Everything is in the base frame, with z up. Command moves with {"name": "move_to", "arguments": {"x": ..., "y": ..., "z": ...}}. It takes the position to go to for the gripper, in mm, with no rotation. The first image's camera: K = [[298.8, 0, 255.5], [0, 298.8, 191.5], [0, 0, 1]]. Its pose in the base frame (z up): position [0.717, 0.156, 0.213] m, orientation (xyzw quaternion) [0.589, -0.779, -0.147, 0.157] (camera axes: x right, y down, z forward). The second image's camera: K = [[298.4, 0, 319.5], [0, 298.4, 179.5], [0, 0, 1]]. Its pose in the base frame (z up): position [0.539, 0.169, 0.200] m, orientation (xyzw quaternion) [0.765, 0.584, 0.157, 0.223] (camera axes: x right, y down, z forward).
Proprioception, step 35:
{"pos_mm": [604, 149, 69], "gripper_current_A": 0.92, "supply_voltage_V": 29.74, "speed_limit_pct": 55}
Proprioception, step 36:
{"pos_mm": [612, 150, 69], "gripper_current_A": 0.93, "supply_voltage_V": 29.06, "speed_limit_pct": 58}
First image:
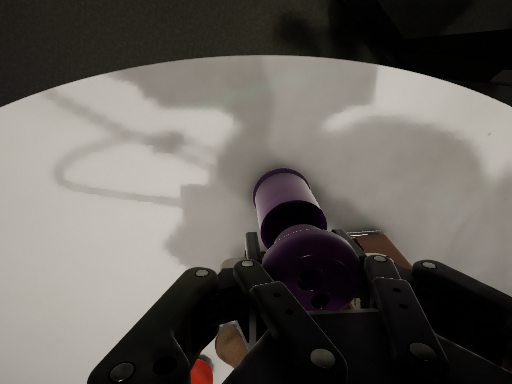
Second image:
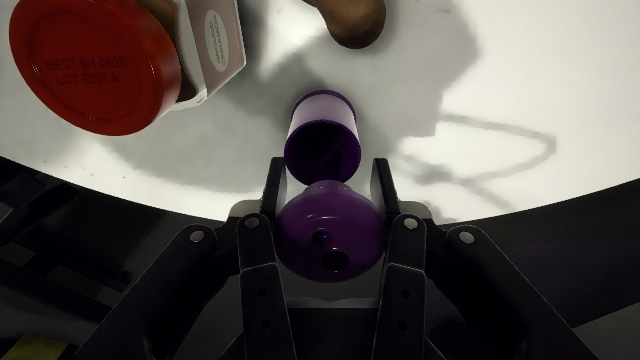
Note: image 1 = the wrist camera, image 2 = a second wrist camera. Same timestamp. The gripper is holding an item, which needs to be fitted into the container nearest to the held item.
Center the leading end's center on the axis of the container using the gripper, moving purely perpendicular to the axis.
{"name": "move_to", "arguments": {"x": 602, "y": 149, "z": 69}}
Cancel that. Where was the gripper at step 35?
[604, 149, 69]
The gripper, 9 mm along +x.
{"name": "move_to", "arguments": {"x": 621, "y": 150, "z": 69}}
